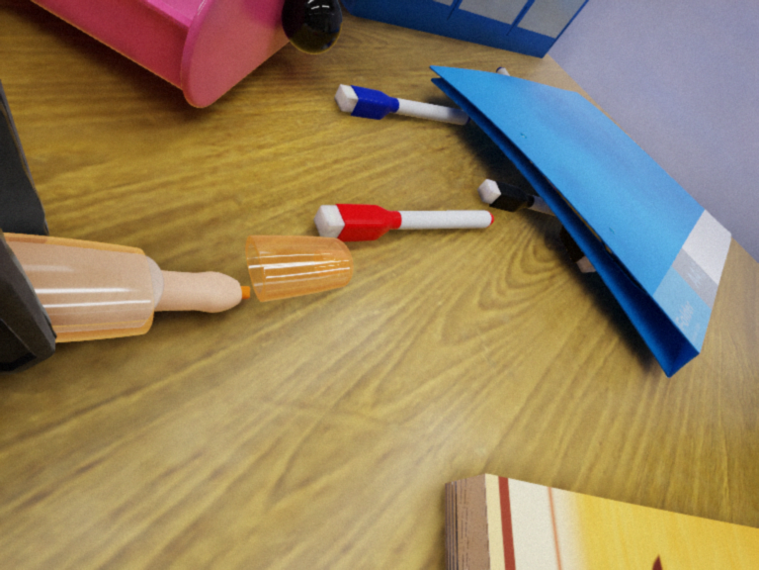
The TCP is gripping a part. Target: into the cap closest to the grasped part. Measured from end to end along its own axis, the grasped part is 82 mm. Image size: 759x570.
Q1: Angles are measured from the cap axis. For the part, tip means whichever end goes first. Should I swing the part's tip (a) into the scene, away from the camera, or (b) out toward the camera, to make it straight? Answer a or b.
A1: b
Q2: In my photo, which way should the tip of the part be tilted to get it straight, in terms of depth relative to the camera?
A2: Toward the camera
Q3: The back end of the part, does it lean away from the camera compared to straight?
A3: No
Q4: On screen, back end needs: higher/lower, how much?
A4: Lower, 7°
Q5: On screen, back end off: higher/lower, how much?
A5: Higher, 7°
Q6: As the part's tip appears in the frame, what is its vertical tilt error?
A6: Tip tilted down
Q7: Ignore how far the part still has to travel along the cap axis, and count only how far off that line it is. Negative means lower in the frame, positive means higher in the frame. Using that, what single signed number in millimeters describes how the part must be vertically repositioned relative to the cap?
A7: +8.3 mm
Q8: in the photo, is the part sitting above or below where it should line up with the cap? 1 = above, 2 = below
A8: 2
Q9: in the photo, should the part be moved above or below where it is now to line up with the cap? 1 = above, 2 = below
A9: 1
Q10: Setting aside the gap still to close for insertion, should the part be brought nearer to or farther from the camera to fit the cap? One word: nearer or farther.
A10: farther
